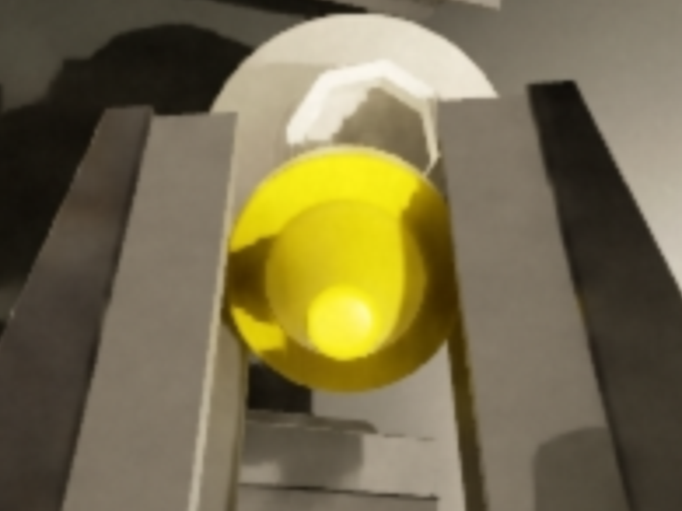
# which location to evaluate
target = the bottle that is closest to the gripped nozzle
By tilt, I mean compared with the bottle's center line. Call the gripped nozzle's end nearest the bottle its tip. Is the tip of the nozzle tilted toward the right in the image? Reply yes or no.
yes
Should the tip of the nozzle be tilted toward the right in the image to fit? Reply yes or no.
no
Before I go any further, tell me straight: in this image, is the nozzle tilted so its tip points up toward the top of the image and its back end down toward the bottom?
Yes
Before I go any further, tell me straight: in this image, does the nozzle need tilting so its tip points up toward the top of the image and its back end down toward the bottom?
No
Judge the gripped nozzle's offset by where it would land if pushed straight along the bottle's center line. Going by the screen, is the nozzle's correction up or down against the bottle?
The correction is up on the screen.
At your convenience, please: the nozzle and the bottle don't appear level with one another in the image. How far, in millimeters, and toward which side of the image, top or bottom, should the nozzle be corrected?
Toward the top, 10 mm
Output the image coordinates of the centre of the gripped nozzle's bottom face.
(345, 257)
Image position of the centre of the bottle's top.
(370, 143)
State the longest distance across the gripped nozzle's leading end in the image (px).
226 px
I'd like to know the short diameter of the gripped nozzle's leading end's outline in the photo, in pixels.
221 px
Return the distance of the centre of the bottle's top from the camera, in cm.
15.3 cm
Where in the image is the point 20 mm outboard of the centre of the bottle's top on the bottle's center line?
(381, 123)
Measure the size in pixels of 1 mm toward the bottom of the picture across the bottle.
10.9
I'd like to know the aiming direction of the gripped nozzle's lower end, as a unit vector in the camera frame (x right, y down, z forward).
[0.12, -0.15, 0.98]
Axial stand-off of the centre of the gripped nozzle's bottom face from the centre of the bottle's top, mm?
Can't tell exactly from nearly end-on: about 0 to 13 mm. A side view would help.
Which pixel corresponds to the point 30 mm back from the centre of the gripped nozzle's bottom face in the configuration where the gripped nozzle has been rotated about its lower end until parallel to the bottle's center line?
(358, 253)
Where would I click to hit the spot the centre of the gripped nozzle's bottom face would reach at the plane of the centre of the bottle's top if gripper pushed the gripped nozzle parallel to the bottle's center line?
(343, 257)
